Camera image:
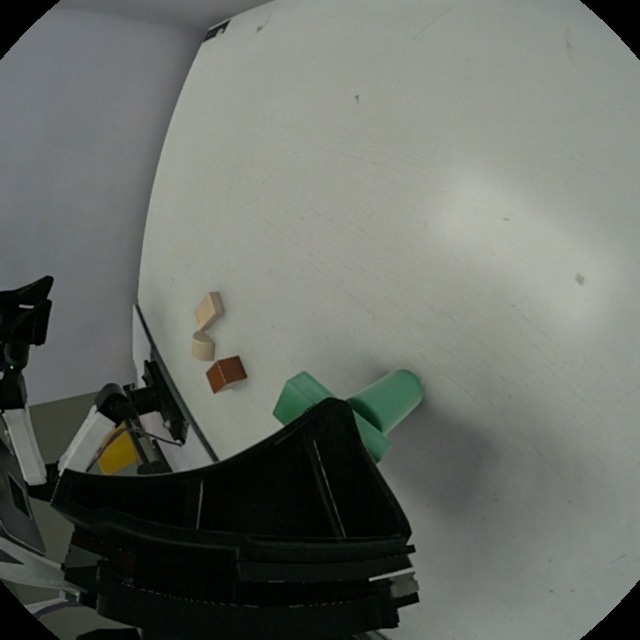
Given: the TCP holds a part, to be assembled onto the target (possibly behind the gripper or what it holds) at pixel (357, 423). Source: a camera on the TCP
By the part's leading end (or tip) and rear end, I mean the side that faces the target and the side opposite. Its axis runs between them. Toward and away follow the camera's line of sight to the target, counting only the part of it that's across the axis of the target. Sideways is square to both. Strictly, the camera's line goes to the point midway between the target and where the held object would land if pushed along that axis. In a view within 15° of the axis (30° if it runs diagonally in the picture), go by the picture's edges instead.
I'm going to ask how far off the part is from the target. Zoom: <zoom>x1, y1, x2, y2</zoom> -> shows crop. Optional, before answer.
<zoom>260, 310, 440, 490</zoom>
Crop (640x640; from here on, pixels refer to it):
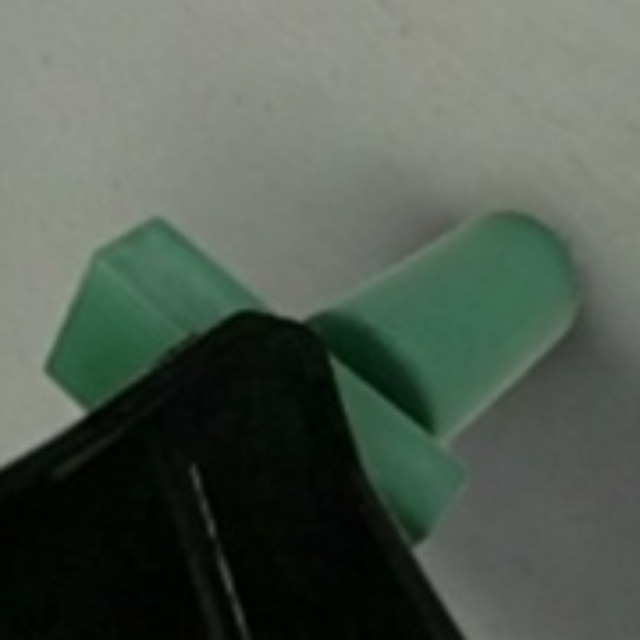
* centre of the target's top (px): [348, 402]
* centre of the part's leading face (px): [272, 395]
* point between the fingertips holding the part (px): [169, 383]
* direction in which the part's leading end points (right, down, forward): [0.57, -0.24, 0.79]
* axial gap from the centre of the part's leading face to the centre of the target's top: 9.5 mm
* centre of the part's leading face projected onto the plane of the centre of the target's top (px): [309, 372]

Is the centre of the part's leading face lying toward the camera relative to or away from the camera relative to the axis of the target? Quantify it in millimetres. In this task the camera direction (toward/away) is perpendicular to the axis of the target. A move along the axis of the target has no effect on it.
away, 3.4 mm

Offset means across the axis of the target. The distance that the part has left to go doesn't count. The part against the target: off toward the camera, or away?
away

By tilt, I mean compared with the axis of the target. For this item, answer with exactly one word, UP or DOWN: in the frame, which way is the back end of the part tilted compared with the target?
DOWN

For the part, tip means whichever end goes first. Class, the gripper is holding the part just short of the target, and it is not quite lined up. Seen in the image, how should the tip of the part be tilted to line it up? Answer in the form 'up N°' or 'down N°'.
down 8.4°

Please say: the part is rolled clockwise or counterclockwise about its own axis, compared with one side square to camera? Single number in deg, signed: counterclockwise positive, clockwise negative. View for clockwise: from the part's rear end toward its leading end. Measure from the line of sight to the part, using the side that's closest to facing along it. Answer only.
7.9
